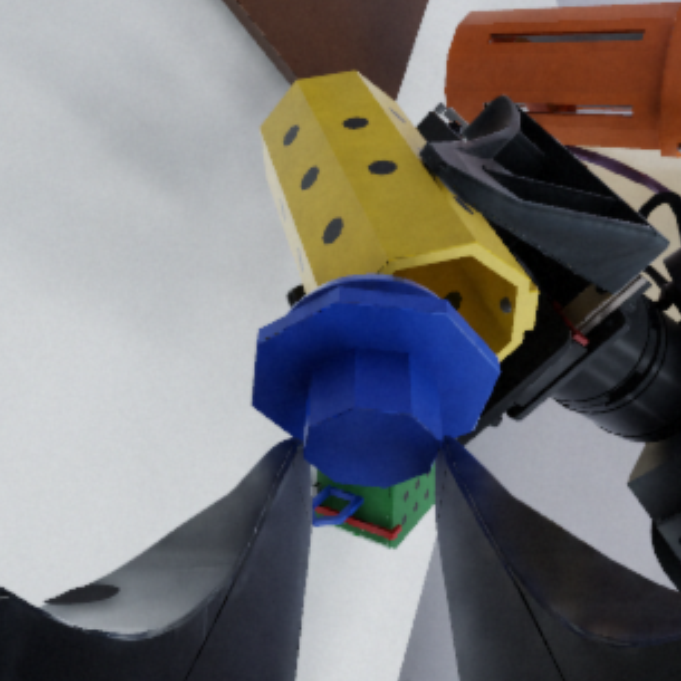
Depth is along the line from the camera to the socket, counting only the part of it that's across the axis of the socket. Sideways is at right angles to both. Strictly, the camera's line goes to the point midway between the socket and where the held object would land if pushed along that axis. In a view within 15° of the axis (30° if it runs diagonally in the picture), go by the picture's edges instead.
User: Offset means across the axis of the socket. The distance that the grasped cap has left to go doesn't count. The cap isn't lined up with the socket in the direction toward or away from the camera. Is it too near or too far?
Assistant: Too near
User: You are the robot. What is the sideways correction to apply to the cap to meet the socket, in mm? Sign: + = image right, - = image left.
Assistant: +12.0 mm
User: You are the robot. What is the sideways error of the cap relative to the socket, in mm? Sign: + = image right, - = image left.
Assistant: -12.0 mm
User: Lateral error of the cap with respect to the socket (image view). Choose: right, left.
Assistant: Left
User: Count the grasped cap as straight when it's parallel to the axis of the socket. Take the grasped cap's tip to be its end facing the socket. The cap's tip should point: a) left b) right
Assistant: a
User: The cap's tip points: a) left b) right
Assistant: b
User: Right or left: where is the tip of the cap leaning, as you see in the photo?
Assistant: right
